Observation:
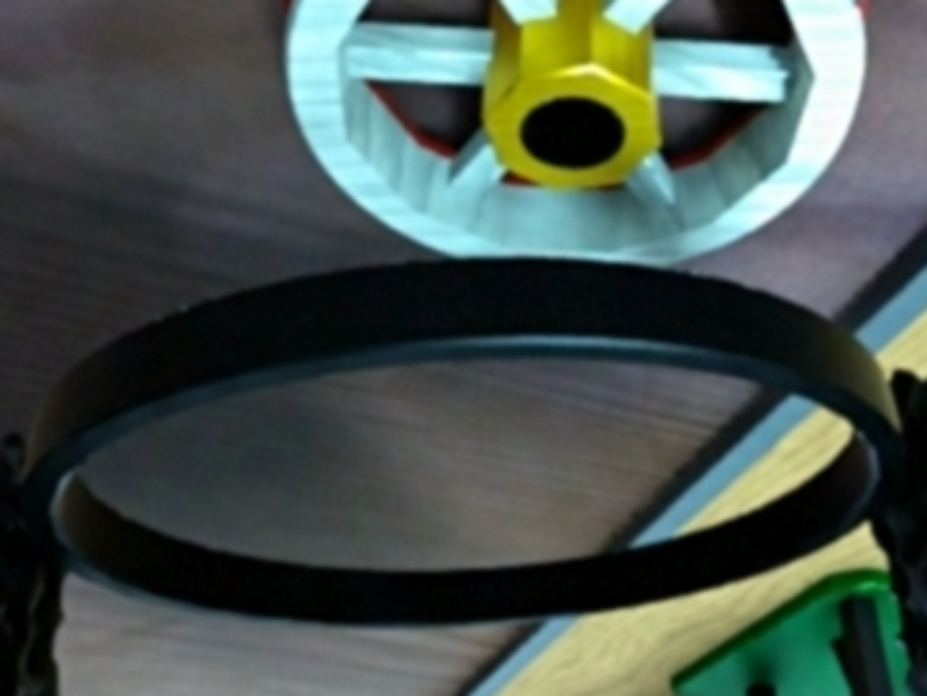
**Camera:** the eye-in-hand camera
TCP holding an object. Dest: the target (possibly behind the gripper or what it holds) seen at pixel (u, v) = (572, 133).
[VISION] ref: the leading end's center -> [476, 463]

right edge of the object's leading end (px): [871, 441]
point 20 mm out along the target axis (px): [571, 276]
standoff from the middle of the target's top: 39.8 mm
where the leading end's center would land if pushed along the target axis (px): [499, 140]

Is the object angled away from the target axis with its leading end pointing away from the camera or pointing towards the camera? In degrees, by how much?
towards, 6 degrees

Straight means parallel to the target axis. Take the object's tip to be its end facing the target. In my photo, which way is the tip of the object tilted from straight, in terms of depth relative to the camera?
Toward the camera

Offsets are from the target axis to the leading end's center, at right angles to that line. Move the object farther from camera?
No

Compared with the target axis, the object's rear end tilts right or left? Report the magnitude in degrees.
right, 5 degrees

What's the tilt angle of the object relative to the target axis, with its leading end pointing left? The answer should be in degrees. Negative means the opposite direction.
5
